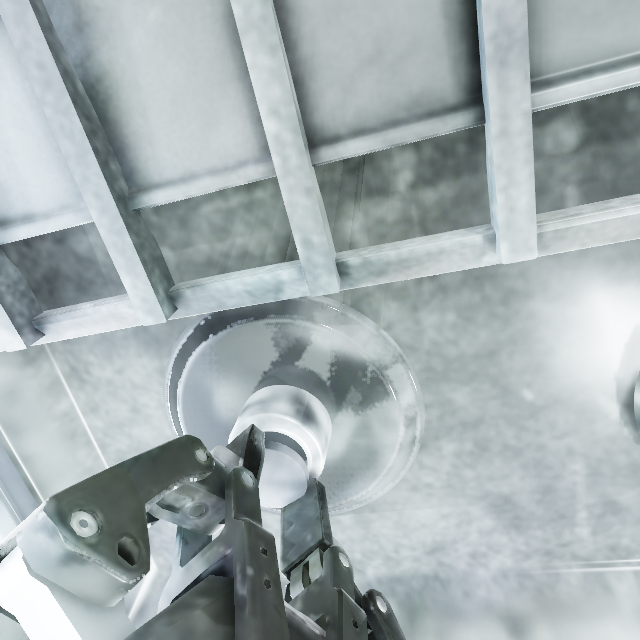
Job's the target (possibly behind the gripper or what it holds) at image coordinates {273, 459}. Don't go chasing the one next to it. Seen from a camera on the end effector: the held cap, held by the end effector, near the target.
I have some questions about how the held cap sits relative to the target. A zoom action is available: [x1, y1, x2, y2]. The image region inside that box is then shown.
[200, 390, 340, 530]
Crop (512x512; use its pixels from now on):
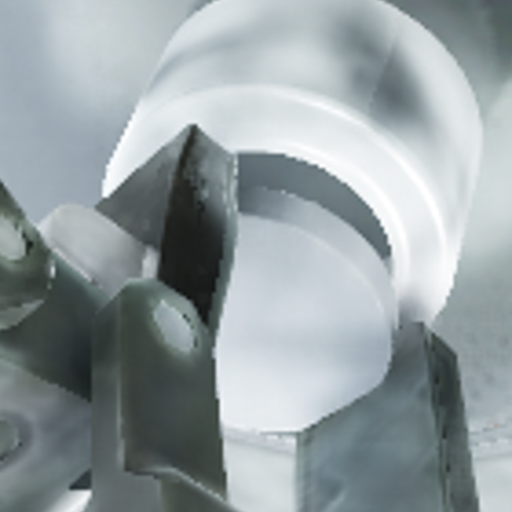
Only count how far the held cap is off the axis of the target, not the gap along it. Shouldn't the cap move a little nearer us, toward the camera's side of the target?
Yes
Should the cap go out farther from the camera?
No
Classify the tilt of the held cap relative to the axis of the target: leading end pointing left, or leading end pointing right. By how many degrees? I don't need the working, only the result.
1° left
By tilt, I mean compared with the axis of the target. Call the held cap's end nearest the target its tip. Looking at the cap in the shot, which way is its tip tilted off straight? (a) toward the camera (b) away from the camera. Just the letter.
a
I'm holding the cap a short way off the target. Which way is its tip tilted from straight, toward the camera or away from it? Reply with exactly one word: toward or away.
toward
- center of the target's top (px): (268, 254)
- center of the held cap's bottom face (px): (258, 292)
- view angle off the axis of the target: 43°
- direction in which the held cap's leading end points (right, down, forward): [0.14, -0.43, 0.89]
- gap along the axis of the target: 2.2 mm
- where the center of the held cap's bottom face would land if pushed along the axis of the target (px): (263, 279)
